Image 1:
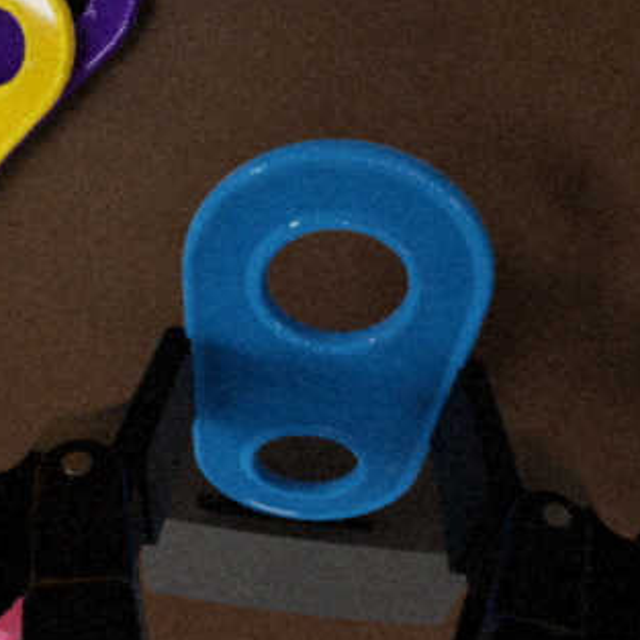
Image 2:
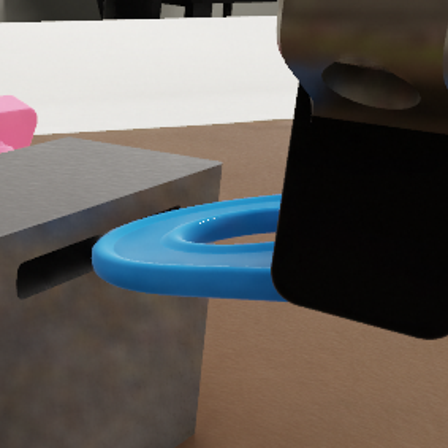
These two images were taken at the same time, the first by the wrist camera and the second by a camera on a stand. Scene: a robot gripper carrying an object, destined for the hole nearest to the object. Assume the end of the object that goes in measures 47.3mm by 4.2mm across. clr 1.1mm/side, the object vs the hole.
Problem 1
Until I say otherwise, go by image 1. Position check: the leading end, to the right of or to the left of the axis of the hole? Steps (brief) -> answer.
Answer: Leading end at (297, 514), hole at (285, 512)
Gap along the axis ≈ 4.8 mm
Pushed straight in, it lands at (295, 524)
Its miss has a component of 12.2 px to the right
Scale that way ≈ 3.69 px/mm
Offset = 12.2 / 3.69 = 3.3 mm
Answer: right

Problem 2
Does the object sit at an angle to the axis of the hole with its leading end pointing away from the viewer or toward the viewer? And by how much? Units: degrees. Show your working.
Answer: If it were straight, the object would be seen about 40° from end-on
It's seen about 29° from end-on
Its tail end leans 40 - 29 = 11° toward the viewer, so its leading end points away from the viewer
Answer: away, 11 degrees

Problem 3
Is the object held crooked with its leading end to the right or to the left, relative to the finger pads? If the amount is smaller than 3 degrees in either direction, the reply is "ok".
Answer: ok

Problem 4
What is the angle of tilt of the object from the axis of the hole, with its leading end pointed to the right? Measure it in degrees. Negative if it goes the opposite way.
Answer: 0

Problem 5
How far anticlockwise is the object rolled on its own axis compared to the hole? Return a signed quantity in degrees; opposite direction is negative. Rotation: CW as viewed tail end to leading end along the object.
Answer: 1

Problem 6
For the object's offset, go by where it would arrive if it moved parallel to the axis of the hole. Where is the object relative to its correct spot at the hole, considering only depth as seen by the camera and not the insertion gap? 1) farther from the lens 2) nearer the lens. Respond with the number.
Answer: 2

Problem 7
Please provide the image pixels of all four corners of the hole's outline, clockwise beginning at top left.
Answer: (198, 491), (374, 514), (374, 532), (194, 508)

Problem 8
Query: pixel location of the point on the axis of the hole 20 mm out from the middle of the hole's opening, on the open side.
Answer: (293, 463)

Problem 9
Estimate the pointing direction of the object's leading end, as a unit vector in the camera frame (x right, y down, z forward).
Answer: [-0.09, 0.73, 0.68]

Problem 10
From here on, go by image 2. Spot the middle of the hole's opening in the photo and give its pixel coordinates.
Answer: (107, 248)

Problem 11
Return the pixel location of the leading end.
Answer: (120, 237)

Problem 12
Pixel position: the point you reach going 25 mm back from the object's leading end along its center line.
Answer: (256, 237)

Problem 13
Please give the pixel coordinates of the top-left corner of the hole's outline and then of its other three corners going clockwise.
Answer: (16, 264), (182, 203), (179, 235), (16, 302)

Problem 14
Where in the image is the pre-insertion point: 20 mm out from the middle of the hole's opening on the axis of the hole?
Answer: (206, 272)

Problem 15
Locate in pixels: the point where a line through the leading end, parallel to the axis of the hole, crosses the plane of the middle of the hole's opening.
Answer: (97, 231)

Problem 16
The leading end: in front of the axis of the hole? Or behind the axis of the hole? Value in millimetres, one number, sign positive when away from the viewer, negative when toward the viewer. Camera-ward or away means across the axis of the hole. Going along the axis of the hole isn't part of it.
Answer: -4.2

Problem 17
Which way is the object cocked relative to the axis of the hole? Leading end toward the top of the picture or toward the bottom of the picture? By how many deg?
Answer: down, 11 degrees
